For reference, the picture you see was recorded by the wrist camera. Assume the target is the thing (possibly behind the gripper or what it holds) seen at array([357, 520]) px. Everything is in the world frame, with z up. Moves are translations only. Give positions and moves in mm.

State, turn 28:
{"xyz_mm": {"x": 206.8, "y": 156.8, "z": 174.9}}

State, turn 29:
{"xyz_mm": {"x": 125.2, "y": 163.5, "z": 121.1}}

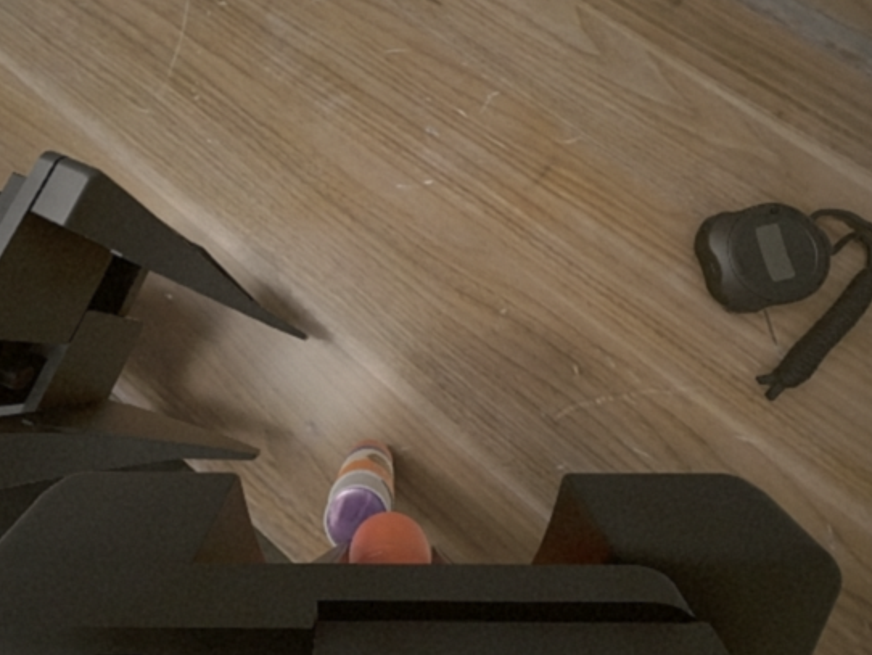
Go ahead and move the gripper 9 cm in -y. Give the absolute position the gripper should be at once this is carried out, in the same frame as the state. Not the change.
{"x": 125.2, "y": 73.5, "z": 121.1}
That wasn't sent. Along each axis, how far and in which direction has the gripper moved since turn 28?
{"x": -81.6, "y": 6.7, "z": -53.8}
